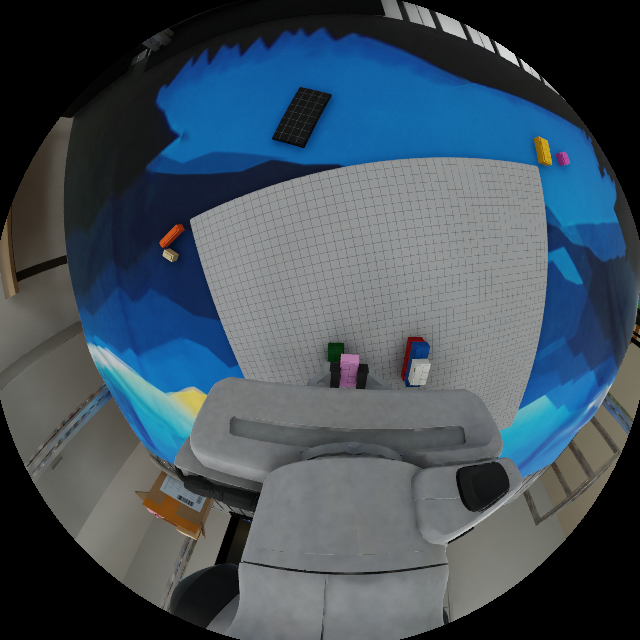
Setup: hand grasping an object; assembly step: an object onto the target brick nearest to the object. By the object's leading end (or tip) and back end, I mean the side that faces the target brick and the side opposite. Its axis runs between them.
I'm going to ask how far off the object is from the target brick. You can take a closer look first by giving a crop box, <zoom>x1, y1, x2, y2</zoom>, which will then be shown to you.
<zoom>300, 330, 400, 430</zoom>
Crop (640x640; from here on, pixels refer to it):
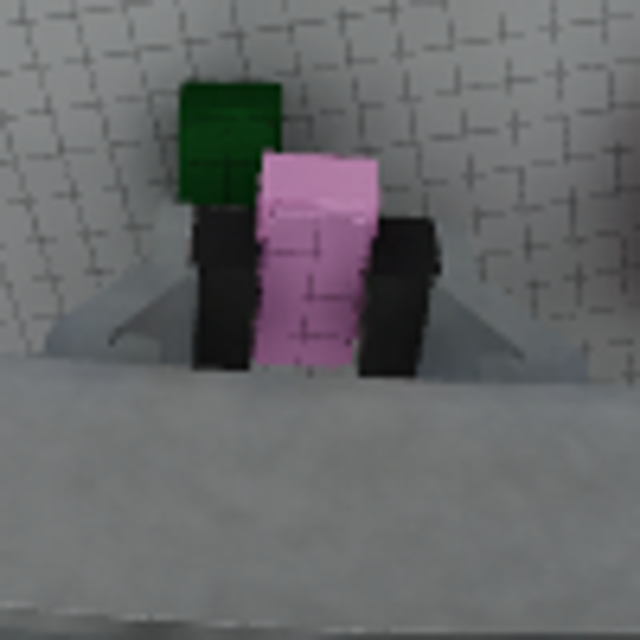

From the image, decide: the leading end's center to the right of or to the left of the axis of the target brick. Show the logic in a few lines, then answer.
Leading end at (309, 239), target brick at (227, 207)
Gap along the axis ≈ 12.9 mm
Pushed straight on, it lands at (308, 191)
Its miss has a component of 80.2 px right
Scale that way ≈ 6.54 px/mm
Offset = 80.2 / 6.54 = 12.3 mm
Final answer: right

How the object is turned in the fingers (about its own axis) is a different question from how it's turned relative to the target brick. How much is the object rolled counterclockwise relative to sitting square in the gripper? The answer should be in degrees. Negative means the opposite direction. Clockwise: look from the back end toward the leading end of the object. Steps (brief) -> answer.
Across its leading end, its midline runs from (254, 236) to (363, 243)
Square in the fingers, that would run from (254, 236) to (363, 242)
So it's rolled about 1° clockwise
Final answer: -1

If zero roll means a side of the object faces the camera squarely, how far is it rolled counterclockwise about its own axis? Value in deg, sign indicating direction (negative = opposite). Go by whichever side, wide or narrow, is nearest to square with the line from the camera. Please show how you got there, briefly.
Across its leading end, its midline runs from (254, 236) to (363, 243)
Square to the camera, that would run from (254, 240) to (363, 239)
So it's rolled about 6° clockwise
Final answer: -6
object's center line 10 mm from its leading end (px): (309, 288)
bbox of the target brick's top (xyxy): [181, 121, 276, 286]
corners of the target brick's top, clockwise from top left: (182, 121), (276, 124), (269, 286), (181, 283)
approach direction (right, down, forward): [0.10, -0.38, 0.92]
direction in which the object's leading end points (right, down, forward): [0.10, -0.51, 0.85]
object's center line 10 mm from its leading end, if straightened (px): (309, 280)
